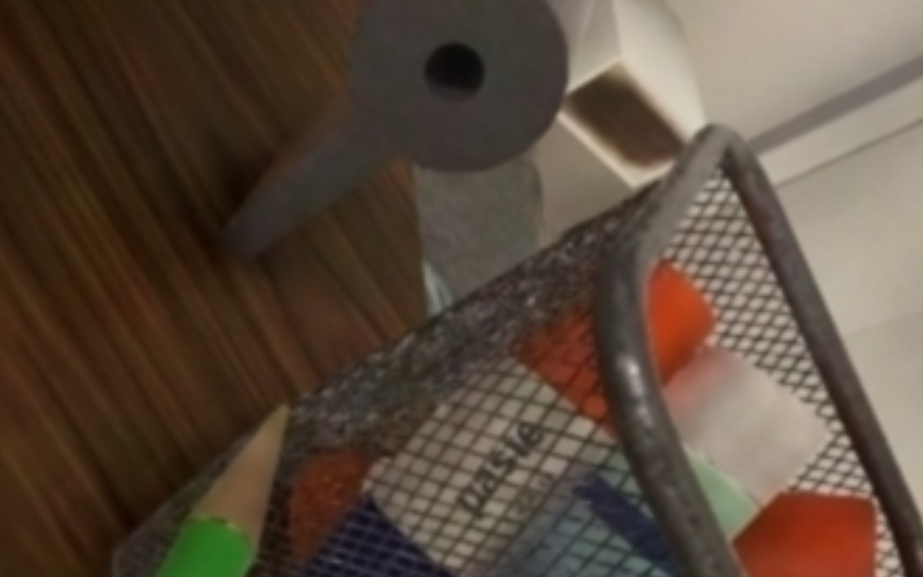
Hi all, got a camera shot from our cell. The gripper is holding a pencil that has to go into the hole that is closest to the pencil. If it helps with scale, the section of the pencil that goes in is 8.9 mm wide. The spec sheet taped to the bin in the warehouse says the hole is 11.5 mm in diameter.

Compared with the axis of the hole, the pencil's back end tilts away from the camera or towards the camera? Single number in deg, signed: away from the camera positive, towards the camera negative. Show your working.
Leading end at [284, 408]
20 mm back along its center line: [231, 514]
If it were straight, that would be at [226, 520]
The difference has a component of 7.1 px towards the camera
At about 5.44 px/mm, that's 7.1 / 5.44 = 1.3 mm
Its back end leans asin(1.3 / 20) = 4° that way, so its leading end points away from the camera
So: -4
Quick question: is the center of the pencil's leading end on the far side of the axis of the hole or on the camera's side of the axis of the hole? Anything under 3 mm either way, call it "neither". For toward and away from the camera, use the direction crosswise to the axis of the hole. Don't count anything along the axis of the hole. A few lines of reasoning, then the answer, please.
Leading end at [284, 408], hole at [454, 73]
Gap along the axis ≈ 95.7 mm
Pushed straight in, it lands at [445, 96]
Its miss has a component of 24.5 px away from the camera
Scale that way ≈ 5.08 px/mm
Offset = 24.5 / 5.08 = 4.8 mm
So: Far side
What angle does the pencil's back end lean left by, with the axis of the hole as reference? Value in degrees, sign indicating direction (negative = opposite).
-1
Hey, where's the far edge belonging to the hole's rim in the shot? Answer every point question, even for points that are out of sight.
[440, 99]
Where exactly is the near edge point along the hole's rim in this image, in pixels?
[468, 46]
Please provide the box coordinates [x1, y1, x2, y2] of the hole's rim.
[424, 43, 484, 102]
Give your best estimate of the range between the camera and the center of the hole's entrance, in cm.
20.0 cm
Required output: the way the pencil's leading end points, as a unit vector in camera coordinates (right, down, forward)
[0.32, -0.61, 0.73]
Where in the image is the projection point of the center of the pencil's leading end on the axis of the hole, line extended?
[293, 381]
